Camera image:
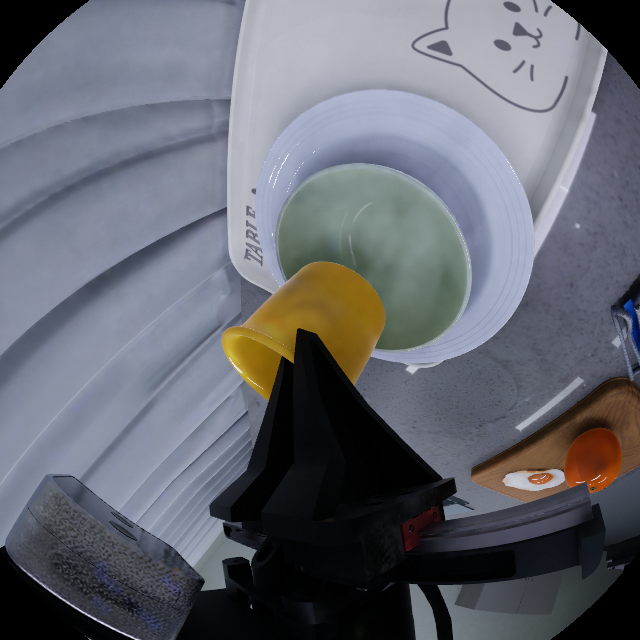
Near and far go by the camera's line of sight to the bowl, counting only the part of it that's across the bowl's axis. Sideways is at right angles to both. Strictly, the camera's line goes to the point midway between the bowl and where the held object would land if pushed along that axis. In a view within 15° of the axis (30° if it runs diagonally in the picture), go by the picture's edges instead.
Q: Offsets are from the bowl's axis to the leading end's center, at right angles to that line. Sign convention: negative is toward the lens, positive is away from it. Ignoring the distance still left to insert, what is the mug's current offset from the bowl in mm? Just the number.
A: 24.2
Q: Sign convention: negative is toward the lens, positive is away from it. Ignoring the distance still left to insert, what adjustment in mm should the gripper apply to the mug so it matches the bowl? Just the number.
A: -24.2
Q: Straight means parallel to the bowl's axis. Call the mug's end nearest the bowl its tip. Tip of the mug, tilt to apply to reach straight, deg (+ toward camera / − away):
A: -6°
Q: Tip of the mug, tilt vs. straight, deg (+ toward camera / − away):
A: 6°
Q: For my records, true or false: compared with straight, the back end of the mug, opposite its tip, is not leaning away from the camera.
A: False
